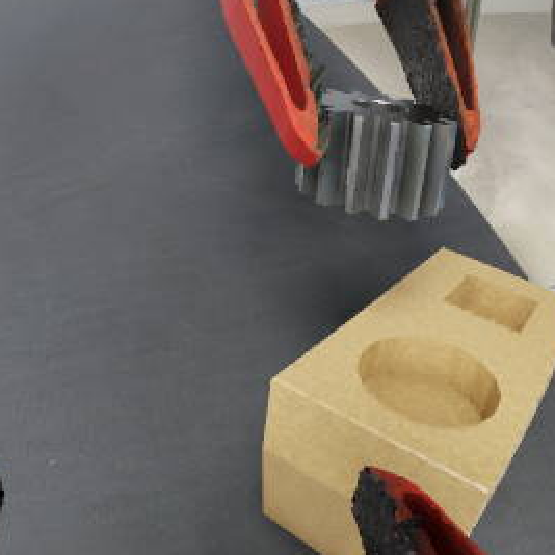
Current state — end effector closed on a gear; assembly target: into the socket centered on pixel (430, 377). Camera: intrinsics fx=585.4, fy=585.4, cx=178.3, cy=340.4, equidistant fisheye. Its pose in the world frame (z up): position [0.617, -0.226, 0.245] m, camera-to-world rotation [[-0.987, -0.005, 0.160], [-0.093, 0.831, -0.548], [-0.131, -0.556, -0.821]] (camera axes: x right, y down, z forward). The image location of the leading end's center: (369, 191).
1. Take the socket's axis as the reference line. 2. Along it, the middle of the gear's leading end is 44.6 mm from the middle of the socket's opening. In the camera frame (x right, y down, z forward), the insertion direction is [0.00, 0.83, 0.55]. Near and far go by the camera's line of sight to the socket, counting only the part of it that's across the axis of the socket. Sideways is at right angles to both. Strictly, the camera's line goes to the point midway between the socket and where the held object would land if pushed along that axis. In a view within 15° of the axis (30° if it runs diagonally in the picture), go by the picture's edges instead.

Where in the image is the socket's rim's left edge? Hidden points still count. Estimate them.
(358, 359)

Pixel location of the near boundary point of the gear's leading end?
(358, 217)

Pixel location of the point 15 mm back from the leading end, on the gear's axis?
(376, 140)

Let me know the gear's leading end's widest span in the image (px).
149

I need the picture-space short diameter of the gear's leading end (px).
47

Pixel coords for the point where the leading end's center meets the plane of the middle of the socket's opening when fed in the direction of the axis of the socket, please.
(348, 326)

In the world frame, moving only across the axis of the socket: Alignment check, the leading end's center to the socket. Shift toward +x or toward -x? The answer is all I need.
-x

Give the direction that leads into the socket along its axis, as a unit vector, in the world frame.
[0.09, 0.39, -0.92]

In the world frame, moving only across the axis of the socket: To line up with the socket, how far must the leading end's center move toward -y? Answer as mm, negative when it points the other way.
-23.1

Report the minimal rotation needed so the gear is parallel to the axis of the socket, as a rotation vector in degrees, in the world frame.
[1, 0, 0]

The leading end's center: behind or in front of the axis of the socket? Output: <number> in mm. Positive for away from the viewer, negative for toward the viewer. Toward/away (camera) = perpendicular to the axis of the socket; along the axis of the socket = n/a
17.0

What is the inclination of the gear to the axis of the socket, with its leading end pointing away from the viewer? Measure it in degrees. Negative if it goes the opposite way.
1

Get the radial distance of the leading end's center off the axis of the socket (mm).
32.8
